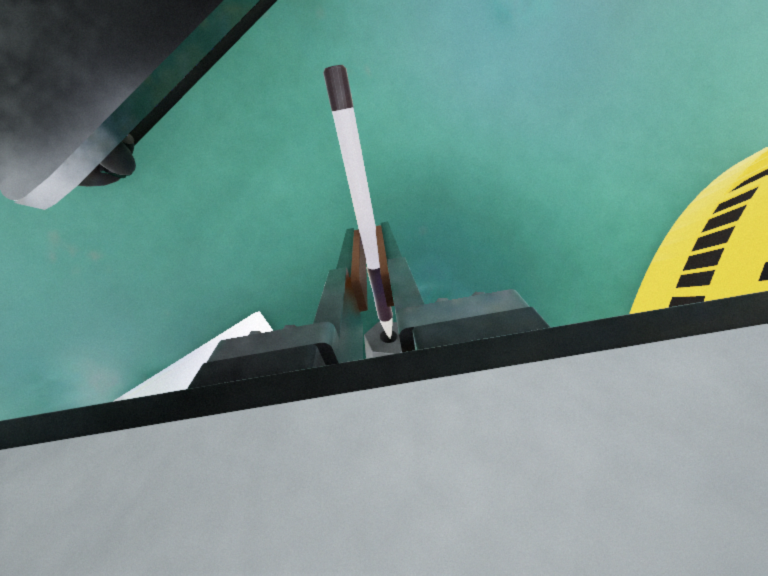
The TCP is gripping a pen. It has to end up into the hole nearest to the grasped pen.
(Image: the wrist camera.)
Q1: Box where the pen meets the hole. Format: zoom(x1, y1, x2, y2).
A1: zoom(340, 290, 440, 390)
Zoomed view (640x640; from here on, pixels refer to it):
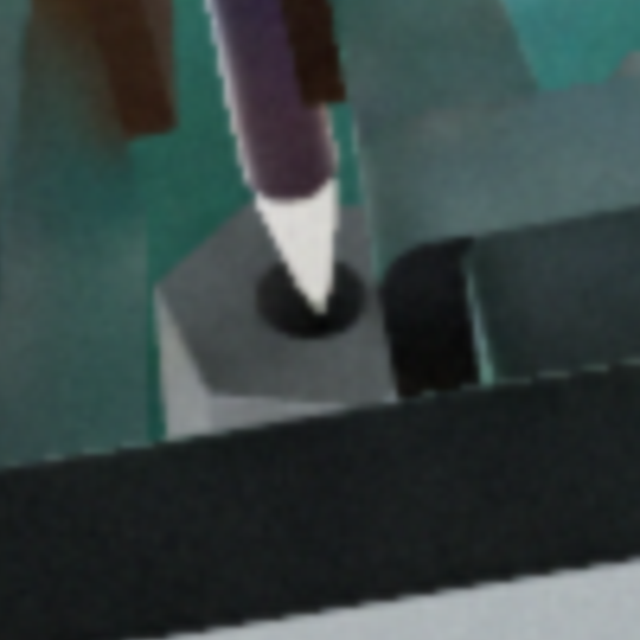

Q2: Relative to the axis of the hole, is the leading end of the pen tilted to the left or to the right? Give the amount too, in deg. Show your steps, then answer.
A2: Leading end at [321, 313]
30 mm back along its center line: [276, 95]
If it were straight, that would be at [319, 85]
The difference has a component of 43.9 px to the left
At about 10.76 px/mm, that's 43.9 / 10.76 = 4.1 mm
Its back end leans asin(4.1 / 30) = 8° that way, so its leading end points to the right
=> 8° right

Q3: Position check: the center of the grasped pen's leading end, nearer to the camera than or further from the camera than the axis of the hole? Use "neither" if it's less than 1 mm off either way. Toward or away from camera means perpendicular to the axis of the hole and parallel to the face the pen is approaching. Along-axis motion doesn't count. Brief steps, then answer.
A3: Leading end at [321, 313], hole at [310, 296]
Gap along the axis ≈ 1.1 mm
Pushed straight in, it lands at [321, 321]
Its miss has a component of 24.8 px nearer to the camera
Scale that way ≈ 6.97 px/mm
Offset = 24.8 / 6.97 = 3.6 mm
=> Nearer

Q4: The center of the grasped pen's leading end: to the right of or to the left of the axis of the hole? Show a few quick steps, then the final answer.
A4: Leading end at [321, 313], hole at [310, 296]
Gap along the axis ≈ 1.1 mm
Pushed straight in, it lands at [321, 321]
Its miss has a component of 10.1 px to the right
Scale that way ≈ 9.53 px/mm
Offset = 10.1 / 9.53 = 1.1 mm
=> Right

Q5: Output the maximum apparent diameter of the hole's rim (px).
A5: 115

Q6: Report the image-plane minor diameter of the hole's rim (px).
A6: 83

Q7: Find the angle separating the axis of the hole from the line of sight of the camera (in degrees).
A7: 45

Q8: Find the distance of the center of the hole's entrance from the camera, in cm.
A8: 17.5 cm

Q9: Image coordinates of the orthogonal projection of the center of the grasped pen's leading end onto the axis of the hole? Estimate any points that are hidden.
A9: [310, 288]
